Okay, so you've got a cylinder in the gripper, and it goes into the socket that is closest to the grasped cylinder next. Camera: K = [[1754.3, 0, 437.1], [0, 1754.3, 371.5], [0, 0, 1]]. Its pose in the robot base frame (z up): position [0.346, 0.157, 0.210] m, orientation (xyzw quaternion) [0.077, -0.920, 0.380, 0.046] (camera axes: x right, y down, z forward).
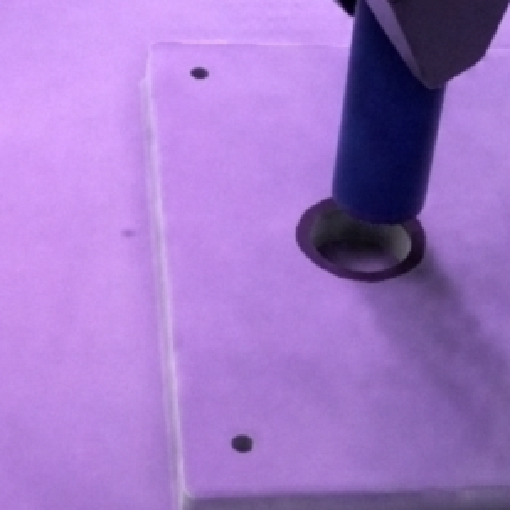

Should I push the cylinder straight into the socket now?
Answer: Not yet. Move the cylinder 0.17 cm to the left and 0.20 cm toward the viewer. Then push it straight in.

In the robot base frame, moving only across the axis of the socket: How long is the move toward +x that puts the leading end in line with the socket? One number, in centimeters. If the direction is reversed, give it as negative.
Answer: +0.16

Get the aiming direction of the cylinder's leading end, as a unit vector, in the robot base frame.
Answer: [0.01, 0.01, -1.00]

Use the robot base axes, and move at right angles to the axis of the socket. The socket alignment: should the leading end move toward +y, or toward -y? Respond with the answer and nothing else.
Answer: +y

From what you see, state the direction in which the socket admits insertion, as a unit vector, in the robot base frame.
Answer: [0.00, 0.00, -1.00]
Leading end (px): [377, 196]
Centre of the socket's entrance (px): [361, 237]
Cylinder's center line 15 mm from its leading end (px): [389, 124]
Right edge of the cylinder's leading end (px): [424, 204]
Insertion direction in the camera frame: [-0.14, 0.69, 0.71]
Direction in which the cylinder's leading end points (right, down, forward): [-0.15, 0.70, 0.70]

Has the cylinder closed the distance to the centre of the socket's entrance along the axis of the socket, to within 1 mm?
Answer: No
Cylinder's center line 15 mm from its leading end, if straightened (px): [389, 124]
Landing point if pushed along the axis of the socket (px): [372, 231]
